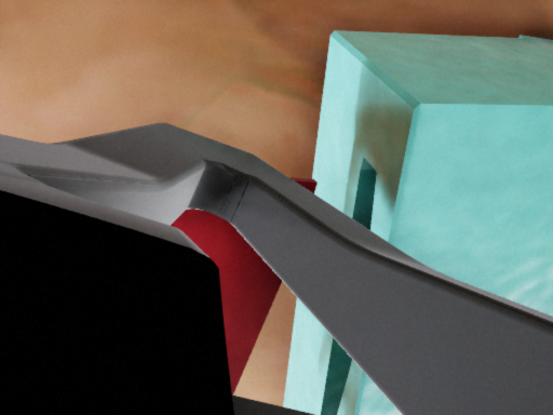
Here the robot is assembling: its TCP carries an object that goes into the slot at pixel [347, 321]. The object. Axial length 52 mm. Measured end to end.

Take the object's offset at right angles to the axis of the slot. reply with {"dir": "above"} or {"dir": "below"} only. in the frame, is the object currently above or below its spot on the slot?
{"dir": "above"}

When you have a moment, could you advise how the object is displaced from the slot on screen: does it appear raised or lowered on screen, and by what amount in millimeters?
Raised, 2.7 mm

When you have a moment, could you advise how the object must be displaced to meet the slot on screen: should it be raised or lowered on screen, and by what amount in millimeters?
Lowered, 2.7 mm

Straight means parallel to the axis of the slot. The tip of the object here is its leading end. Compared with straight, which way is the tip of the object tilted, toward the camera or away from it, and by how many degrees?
Away from the camera, 13°

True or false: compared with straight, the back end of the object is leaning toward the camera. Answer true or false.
true

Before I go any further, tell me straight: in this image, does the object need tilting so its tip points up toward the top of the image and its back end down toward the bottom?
Yes

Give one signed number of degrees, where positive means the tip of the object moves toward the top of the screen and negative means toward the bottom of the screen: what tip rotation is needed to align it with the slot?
10

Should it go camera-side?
Yes.

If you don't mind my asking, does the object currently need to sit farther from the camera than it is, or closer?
closer
